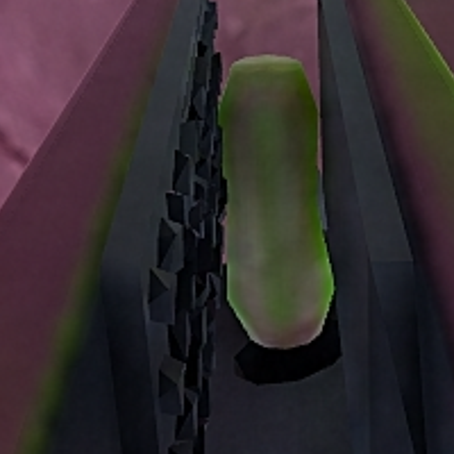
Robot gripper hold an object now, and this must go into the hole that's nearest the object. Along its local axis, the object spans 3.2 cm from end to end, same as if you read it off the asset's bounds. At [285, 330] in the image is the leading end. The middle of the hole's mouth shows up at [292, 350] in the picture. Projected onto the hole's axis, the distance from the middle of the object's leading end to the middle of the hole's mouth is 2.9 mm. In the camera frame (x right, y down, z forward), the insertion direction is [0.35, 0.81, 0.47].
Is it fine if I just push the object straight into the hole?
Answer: Not yet. Tilt the object's tail end 16 deg left and 8 deg to the near side, pivoting on its leading end. Then slide it straight in.
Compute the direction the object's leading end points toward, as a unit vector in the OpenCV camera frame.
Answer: [0.13, 0.94, 0.31]
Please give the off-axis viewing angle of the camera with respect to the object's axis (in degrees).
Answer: 52
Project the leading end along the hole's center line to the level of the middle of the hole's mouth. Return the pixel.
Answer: [293, 347]
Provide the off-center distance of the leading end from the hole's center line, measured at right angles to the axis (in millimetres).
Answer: 0
